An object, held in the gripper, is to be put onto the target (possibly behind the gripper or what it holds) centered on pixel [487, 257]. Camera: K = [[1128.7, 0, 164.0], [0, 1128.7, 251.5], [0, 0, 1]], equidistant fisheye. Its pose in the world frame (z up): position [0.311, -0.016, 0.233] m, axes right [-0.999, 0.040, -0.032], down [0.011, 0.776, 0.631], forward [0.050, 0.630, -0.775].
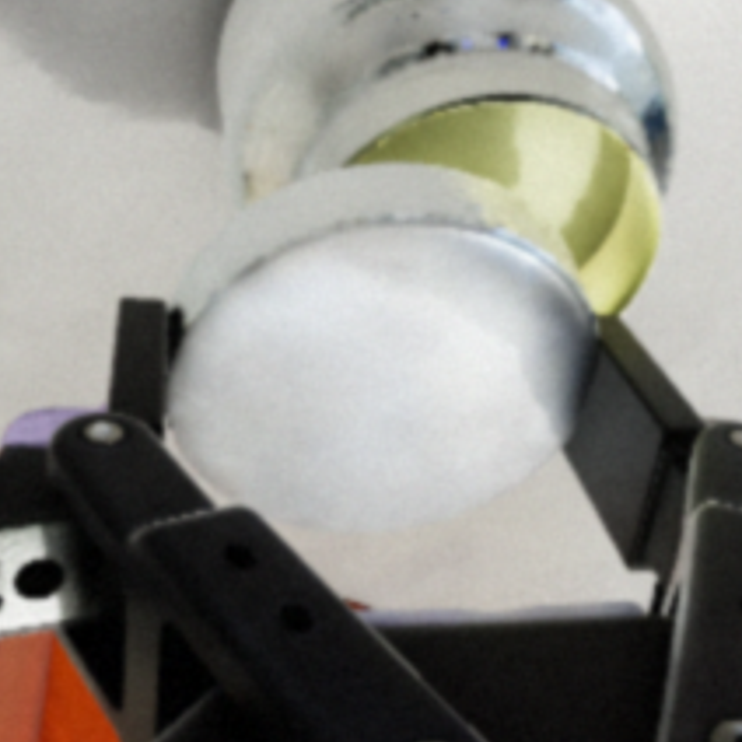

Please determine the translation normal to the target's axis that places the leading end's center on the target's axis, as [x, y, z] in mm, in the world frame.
[-17.7, -8.2, 0.0]
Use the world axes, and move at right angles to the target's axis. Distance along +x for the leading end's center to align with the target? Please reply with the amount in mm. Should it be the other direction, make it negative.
-17.7
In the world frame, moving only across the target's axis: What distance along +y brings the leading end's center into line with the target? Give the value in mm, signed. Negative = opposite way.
-8.2
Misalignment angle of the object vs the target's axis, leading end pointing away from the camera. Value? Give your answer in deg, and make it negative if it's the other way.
1
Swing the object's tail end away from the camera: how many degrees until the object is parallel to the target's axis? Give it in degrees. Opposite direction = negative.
1
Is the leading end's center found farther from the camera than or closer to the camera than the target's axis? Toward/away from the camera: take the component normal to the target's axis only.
Farther
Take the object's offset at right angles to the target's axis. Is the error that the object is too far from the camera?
Yes
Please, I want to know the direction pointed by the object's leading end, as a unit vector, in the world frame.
[0.01, 0.03, -1.00]
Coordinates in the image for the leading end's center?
(376,339)
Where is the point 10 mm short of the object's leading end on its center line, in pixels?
(384,386)
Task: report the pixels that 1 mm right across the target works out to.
6.4
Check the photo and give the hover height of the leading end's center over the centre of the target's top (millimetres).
9.3 mm
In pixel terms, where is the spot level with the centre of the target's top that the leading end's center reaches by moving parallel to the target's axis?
(369,298)
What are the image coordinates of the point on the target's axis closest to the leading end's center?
(498,297)
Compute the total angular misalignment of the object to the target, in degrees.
2°
